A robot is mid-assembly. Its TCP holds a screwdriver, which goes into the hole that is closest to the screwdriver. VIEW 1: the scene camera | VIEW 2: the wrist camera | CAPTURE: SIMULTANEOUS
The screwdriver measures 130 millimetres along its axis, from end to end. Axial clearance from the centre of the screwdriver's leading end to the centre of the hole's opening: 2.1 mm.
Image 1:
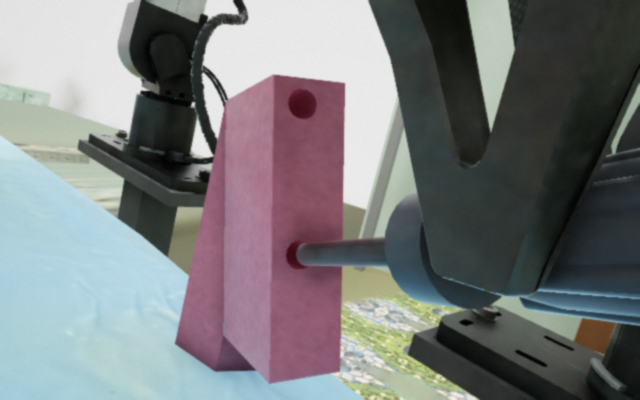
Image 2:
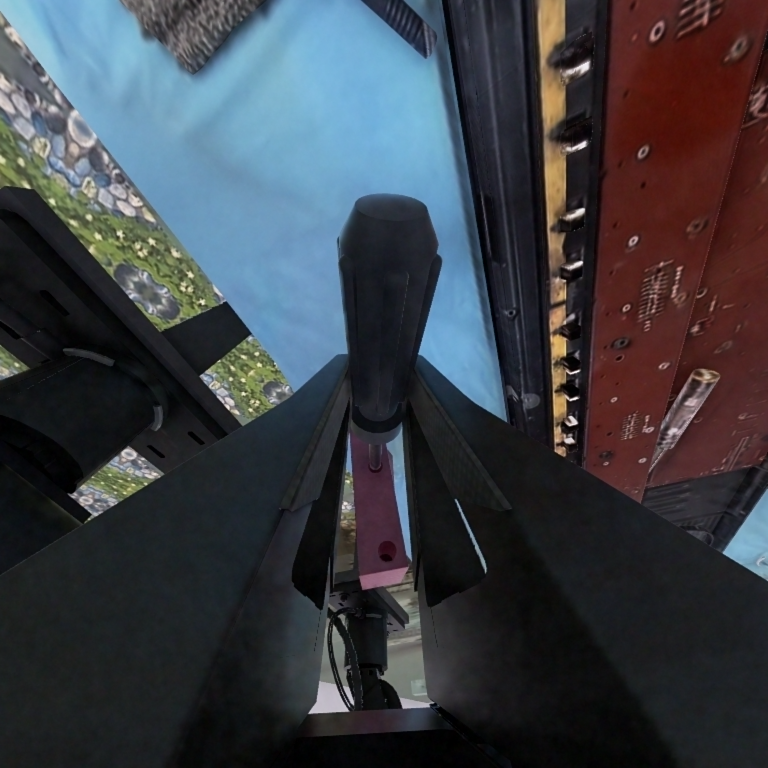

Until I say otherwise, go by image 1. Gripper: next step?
Swing the screwdriver's back end 8 degrees toward the bottom of the picture and 3 degrees to the far side, pivoting on its leading end. Then guide it straight in.
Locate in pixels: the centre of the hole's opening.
(300, 254)
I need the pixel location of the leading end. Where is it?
(304, 254)
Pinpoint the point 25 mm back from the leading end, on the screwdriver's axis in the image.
(347, 252)
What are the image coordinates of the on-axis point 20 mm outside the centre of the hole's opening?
(332, 265)
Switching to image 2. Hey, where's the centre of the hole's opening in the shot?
(375, 466)
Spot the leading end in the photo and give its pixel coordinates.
(375, 465)
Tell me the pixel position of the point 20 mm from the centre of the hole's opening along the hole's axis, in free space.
(375, 448)
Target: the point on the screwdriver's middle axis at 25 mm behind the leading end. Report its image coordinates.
(376, 448)
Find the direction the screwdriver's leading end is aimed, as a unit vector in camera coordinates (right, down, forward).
[-0.05, 0.60, 0.80]
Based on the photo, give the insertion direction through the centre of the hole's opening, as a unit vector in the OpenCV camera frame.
[-0.03, 0.71, 0.71]
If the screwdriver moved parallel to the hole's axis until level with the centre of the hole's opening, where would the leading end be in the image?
(375, 466)
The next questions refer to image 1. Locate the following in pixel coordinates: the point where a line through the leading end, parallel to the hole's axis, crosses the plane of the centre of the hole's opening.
(301, 253)
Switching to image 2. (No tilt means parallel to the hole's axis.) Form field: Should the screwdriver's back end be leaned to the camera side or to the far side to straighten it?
The back end should be leaned 8° to the far side.
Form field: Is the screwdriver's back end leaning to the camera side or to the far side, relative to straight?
The back end leans 8° to the camera side.
